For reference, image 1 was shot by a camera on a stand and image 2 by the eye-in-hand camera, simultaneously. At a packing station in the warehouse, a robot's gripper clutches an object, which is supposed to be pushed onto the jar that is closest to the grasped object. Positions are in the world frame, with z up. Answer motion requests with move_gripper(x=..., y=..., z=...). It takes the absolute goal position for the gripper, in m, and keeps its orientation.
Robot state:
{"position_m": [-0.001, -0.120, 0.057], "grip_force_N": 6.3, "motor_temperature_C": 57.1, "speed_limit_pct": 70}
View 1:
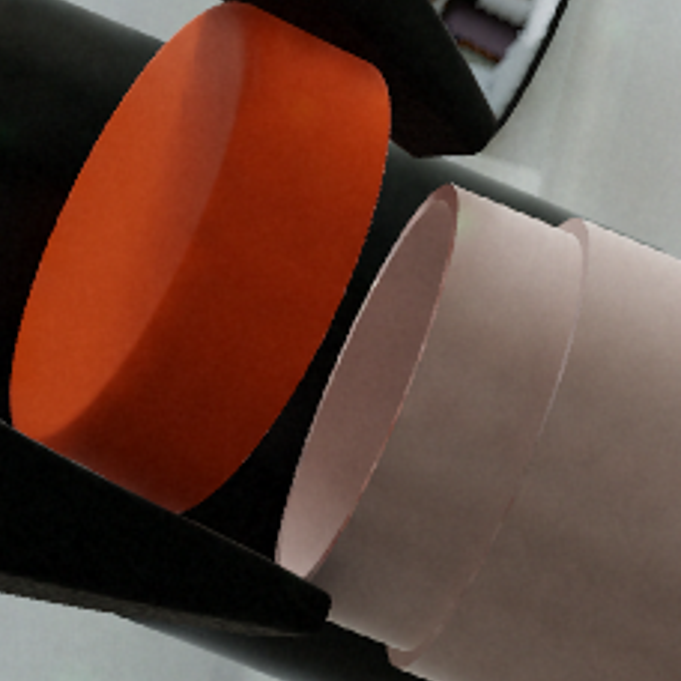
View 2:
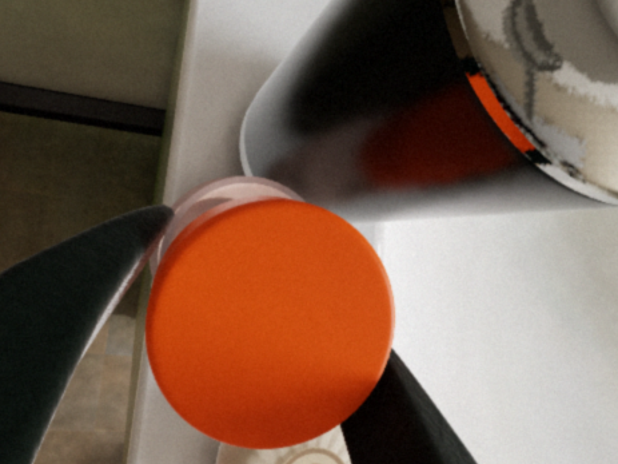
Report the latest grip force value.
6.3 N
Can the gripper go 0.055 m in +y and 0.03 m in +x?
move_gripper(x=0.029, y=-0.065, z=0.057)
